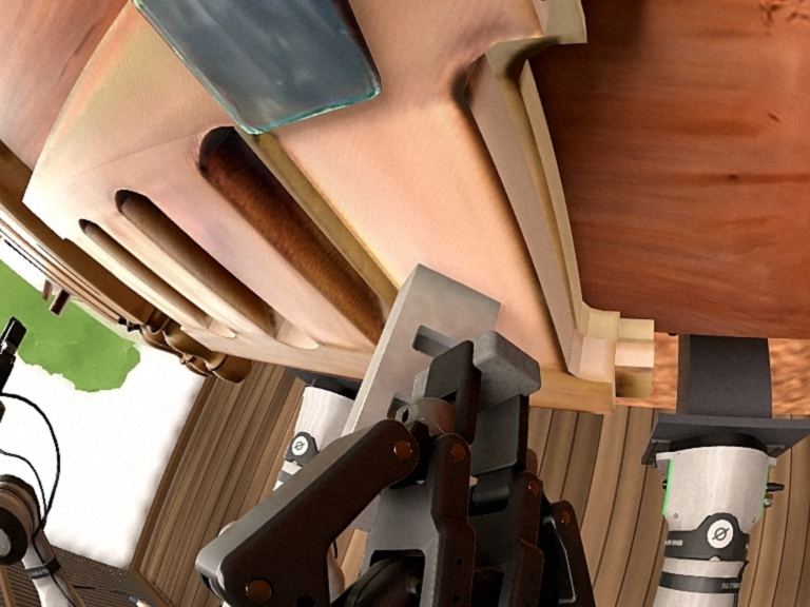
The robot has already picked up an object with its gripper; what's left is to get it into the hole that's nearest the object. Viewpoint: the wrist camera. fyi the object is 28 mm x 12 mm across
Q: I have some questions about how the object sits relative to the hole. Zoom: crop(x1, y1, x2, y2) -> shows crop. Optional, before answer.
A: crop(340, 330, 570, 560)
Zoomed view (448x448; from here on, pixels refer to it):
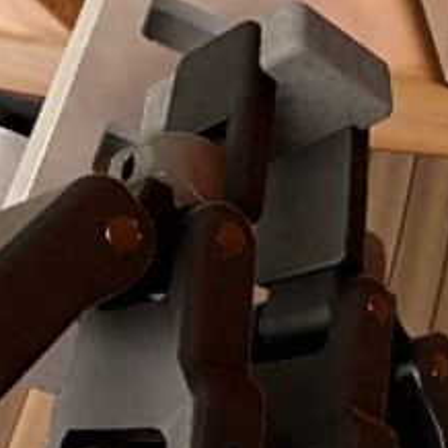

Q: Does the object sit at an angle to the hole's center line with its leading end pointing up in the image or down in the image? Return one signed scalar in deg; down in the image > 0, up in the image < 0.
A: 5

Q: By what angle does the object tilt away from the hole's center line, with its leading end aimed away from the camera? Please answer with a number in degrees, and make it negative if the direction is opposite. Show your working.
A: Leading end at (190, 142)
30 mm back along its center line: (299, 84)
If it were straight, that would be at (254, 116)
The difference has a component of 62.6 px farther from the camera
At about 4.89 px/mm, that's 62.6 / 4.89 = 12.8 mm
Its rear end leans asin(12.8 / 30) = 25° that way, so its leading end points closer to the camera
So: -25

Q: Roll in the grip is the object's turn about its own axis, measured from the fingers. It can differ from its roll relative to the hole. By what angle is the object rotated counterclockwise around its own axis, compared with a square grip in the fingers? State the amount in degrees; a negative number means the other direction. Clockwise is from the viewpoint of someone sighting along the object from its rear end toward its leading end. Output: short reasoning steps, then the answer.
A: Across its leading end, its midline runs from (188, 167) to (193, 118)
Square in the fingers, that would run from (187, 166) to (193, 119)
So it's rolled about 1° counterclockwise
So: 1

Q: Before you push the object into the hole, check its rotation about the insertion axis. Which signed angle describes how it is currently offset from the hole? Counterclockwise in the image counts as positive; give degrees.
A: +2°

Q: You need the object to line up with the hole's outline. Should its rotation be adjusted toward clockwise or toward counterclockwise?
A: It should be adjusted toward clockwise.

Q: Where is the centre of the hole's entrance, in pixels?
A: (155, 168)

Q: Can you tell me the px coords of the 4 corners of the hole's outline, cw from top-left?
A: (108, 119), (218, 164), (202, 215), (89, 171)

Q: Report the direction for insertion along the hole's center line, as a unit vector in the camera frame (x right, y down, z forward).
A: [-0.29, 0.37, 0.88]

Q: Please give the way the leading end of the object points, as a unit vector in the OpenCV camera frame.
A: [-0.61, 0.50, 0.61]

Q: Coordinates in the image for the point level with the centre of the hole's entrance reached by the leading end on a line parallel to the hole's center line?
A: (150, 158)

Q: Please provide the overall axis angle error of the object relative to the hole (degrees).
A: 26°
